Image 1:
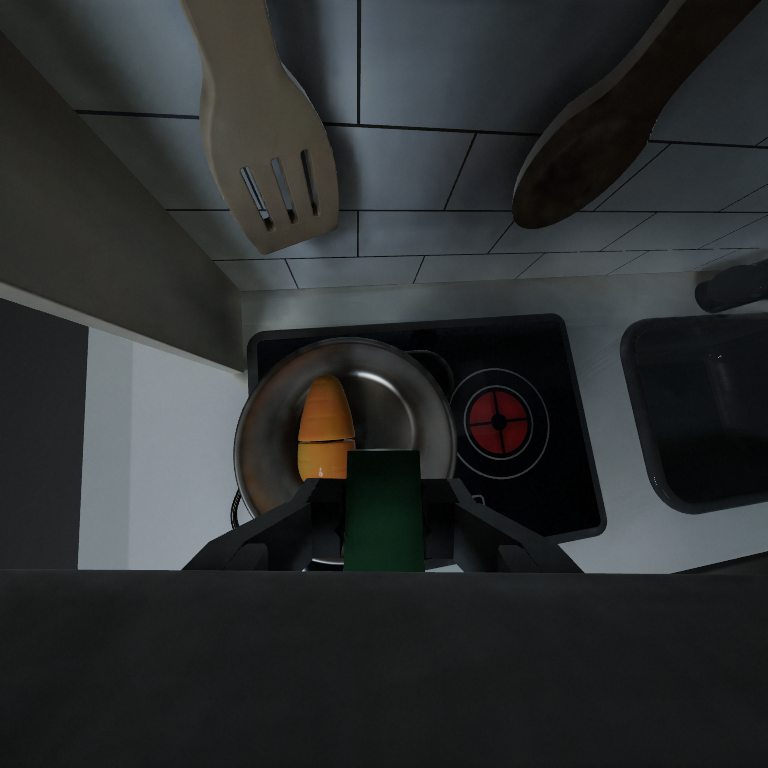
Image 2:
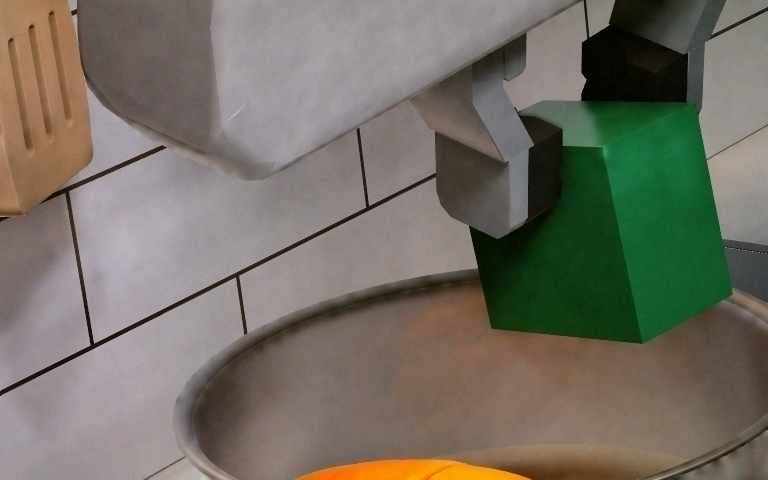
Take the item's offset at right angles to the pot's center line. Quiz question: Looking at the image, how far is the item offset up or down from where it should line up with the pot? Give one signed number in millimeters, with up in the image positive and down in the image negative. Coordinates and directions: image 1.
-20.8 mm

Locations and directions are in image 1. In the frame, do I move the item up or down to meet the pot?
up

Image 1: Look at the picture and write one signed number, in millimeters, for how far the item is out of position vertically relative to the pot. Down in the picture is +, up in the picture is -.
+20.8 mm

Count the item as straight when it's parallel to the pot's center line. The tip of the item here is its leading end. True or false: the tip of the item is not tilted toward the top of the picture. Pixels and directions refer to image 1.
True

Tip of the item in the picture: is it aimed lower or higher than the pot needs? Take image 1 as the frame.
lower

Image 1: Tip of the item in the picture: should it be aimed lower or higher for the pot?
higher

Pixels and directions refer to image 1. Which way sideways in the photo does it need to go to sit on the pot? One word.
left

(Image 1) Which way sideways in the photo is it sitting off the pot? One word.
right

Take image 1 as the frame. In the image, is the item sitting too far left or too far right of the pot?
Right
